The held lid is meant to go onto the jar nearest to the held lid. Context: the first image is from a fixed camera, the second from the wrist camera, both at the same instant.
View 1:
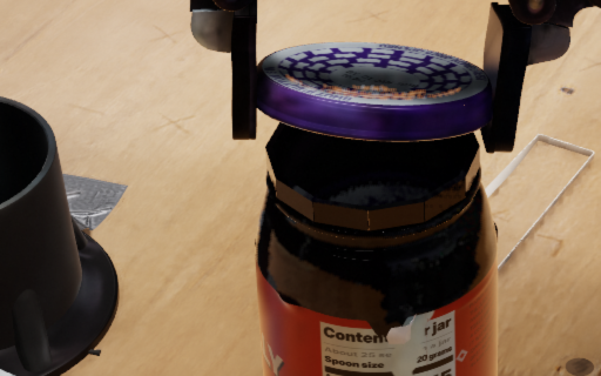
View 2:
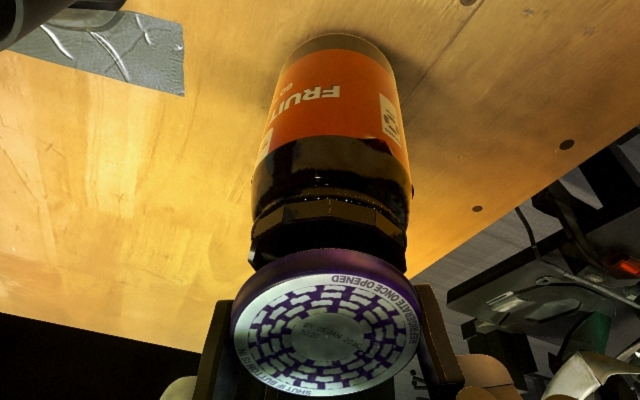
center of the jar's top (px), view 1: (372, 145)
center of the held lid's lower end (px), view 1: (372, 104)
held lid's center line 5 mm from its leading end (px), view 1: (373, 87)
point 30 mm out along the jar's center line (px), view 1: (369, 56)
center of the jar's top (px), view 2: (326, 265)
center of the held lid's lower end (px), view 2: (326, 320)
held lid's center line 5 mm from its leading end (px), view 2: (326, 332)
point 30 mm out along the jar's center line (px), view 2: (322, 347)
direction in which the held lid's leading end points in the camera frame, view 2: [-0.03, -0.51, 0.86]
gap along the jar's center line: 18.6 mm
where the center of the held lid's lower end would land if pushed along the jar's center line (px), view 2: (328, 274)
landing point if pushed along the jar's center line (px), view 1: (374, 159)
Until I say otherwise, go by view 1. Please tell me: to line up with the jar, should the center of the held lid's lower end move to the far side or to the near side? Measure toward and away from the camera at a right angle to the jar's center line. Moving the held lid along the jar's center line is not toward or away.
far side
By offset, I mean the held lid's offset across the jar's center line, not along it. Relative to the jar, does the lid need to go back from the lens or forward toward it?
Back from the lens, 6.6 mm.
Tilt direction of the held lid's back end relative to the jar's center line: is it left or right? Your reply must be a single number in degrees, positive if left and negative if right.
-6
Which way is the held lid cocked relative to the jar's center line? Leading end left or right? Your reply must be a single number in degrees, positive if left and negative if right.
6
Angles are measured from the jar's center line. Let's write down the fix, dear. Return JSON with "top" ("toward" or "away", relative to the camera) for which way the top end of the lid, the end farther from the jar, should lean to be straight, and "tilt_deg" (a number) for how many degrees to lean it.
{"top": "toward", "tilt_deg": 18}
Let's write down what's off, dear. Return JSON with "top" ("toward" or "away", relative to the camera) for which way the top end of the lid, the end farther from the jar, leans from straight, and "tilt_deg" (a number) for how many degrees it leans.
{"top": "away", "tilt_deg": 18}
